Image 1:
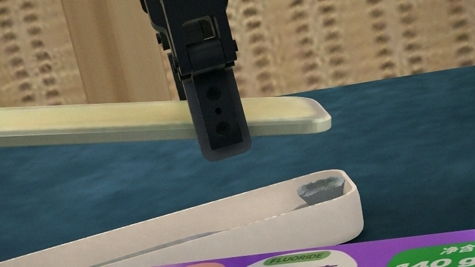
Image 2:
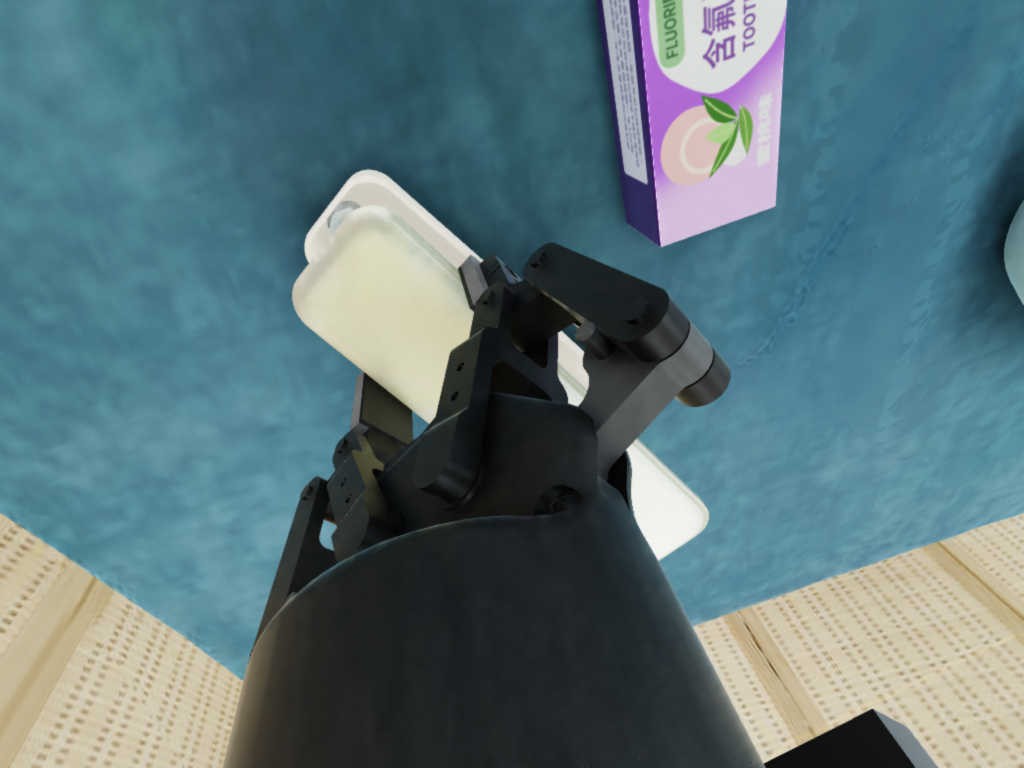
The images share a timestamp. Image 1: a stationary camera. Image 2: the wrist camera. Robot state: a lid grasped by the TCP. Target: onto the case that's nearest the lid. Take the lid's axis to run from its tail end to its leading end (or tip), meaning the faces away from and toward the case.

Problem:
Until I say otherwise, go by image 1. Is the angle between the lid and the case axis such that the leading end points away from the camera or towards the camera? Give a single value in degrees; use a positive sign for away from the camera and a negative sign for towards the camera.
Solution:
-0.5
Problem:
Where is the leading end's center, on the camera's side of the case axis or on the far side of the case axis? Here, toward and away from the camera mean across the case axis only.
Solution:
far side
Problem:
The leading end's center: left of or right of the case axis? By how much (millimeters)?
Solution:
left, 3.9 mm
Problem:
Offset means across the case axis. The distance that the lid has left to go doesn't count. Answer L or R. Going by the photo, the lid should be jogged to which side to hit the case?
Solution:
R
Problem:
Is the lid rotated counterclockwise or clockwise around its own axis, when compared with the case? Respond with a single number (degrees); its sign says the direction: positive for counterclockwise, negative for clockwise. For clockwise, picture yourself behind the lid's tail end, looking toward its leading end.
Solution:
0.1
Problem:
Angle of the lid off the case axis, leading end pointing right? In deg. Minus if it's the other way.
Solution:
-13.7
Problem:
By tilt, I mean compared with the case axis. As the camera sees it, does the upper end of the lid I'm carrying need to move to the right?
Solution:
No
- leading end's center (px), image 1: x=104, y=129
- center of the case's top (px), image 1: x=144, y=237
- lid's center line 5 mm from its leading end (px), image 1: x=104, y=118
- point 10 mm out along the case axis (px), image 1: x=138, y=217
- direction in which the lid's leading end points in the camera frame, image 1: [0.01, 0.97, 0.23]
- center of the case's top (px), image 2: x=499, y=346
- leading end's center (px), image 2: x=524, y=418
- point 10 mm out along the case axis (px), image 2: x=503, y=356
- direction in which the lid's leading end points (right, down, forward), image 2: [-0.03, -0.42, 0.91]
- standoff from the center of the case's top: 52.9 mm
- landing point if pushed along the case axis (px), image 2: x=501, y=353
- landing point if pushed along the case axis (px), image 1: x=135, y=238
